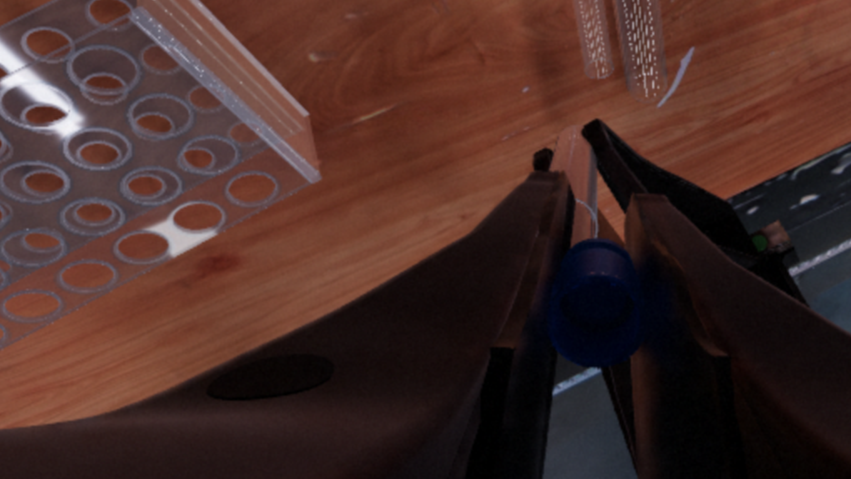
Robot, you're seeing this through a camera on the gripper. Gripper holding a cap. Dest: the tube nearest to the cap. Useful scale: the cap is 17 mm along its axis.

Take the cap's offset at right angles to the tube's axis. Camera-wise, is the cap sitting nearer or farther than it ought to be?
nearer
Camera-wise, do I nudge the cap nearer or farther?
farther
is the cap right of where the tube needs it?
yes
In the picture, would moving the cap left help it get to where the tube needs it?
Yes
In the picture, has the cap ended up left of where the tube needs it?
No
